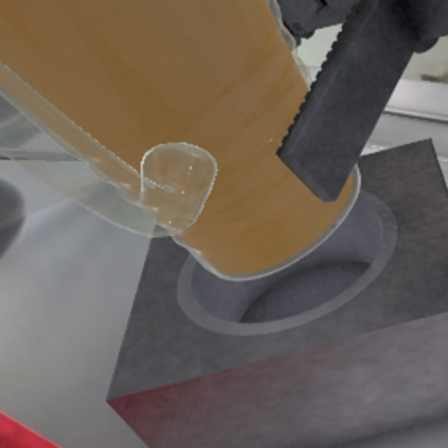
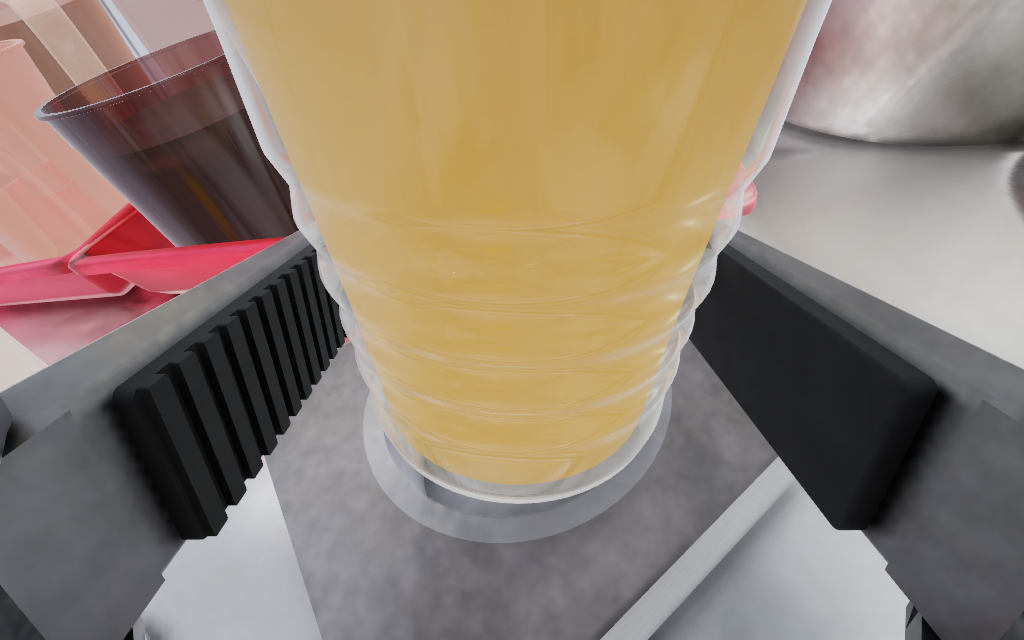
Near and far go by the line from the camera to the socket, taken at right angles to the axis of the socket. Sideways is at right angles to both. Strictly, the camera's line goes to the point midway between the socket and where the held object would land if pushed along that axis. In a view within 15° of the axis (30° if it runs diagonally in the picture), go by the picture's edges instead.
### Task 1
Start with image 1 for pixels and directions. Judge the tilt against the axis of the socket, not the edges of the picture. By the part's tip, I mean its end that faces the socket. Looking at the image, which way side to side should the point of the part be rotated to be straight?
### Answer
Left

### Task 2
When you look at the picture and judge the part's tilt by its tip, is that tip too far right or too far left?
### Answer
The tip is too far right.

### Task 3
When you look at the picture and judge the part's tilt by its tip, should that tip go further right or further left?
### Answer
The tip should go further left.

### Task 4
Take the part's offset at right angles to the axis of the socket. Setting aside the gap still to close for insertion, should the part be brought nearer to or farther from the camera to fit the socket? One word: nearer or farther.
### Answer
nearer

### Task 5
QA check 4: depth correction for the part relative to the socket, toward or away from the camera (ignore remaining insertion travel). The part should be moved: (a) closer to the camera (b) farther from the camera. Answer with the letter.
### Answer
a

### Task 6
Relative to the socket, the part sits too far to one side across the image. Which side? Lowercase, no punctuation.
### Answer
right

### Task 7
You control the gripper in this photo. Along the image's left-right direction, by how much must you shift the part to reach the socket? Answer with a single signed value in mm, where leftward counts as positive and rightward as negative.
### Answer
+4 mm
